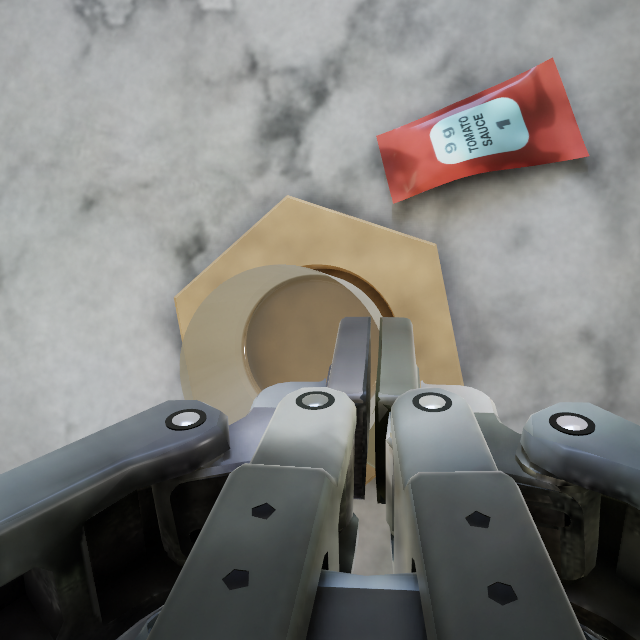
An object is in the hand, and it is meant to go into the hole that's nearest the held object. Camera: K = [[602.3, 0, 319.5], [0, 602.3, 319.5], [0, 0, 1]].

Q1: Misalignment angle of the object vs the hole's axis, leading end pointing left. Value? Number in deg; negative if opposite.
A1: -3
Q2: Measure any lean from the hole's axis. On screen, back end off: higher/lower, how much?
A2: Lower, 2°
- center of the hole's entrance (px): x=316, y=347
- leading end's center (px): x=315, y=348
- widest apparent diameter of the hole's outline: 167 px
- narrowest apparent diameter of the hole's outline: 165 px
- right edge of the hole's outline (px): x=401, y=348
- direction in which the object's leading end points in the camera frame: [0.15, -0.05, 0.99]
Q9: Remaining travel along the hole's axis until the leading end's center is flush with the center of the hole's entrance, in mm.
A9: Hard to tell when looking along the axis: about 0 to 13 mm. A look from the side would help.
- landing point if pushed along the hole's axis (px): x=316, y=347
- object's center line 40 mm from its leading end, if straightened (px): x=296, y=358
